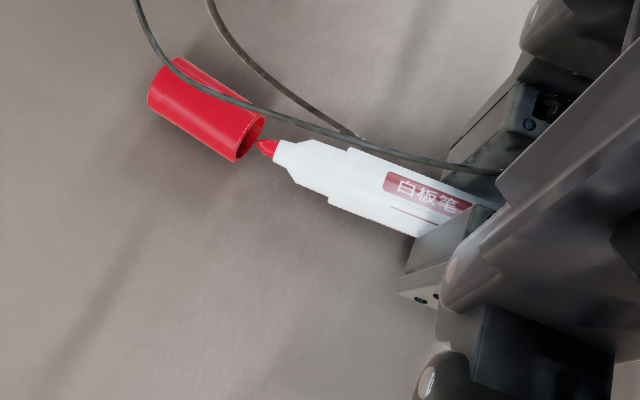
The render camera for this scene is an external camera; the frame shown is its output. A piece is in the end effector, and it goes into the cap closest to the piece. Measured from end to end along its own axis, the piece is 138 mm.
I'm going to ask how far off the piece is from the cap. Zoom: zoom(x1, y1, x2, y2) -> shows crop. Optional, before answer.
zoom(200, 80, 380, 260)
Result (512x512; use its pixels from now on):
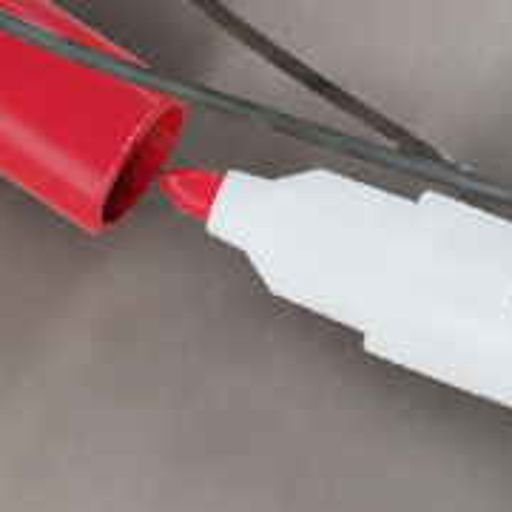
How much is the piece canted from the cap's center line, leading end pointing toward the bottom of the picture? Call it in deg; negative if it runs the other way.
12
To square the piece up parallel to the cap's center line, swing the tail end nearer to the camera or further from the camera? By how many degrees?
2° nearer
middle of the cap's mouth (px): (142, 165)
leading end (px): (162, 177)
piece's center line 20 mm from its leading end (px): (354, 253)
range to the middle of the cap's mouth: 15.2 cm
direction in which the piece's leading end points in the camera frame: [-0.93, -0.37, 0.03]
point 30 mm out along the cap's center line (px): (398, 332)
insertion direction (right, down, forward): [-0.83, -0.55, 0.06]
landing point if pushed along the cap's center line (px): (139, 162)
